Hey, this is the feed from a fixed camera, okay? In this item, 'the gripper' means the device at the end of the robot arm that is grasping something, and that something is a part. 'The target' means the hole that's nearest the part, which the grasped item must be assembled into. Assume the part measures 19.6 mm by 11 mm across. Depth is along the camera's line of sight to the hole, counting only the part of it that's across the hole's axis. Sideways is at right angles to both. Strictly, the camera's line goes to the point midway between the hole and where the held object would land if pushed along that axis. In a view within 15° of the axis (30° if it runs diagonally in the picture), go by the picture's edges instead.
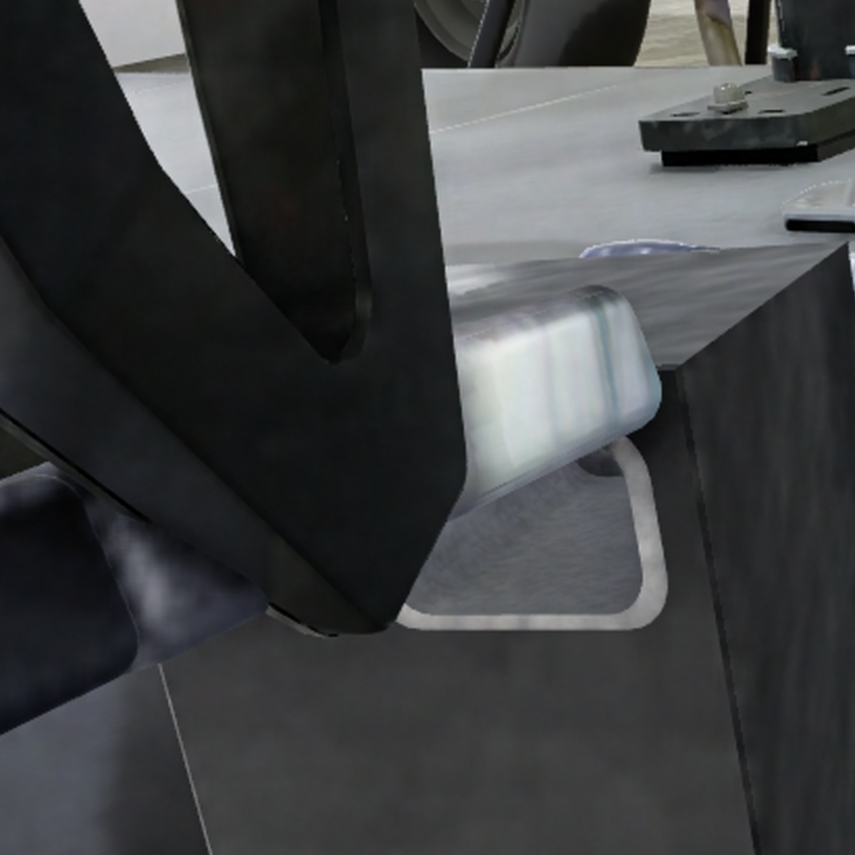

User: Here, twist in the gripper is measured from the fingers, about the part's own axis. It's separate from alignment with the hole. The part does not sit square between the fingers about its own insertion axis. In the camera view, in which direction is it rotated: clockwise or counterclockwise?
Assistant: Counterclockwise
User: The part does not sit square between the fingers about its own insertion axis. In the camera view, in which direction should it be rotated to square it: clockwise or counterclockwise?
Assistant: Clockwise
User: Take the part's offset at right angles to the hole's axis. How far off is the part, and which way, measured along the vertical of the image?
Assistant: 7.3 mm toward the top
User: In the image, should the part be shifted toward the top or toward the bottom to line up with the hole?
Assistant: Toward the bottom
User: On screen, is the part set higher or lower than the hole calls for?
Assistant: higher
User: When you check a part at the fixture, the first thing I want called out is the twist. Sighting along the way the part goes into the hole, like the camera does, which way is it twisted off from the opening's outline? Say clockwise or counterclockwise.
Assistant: counterclockwise
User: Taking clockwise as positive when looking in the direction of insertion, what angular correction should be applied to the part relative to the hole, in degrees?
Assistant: 15.3°
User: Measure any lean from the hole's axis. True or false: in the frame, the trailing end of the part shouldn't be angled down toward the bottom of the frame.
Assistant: False
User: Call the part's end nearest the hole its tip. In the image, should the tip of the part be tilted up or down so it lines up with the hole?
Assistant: up
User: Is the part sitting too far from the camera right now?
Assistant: No
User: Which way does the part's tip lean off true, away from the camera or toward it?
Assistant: Away
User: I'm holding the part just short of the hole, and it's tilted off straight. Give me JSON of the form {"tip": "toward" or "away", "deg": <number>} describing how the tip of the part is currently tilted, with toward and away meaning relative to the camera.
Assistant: {"tip": "away", "deg": 3.3}
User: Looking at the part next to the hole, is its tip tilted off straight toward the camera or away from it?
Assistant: Its tip is tilted off away from the camera.
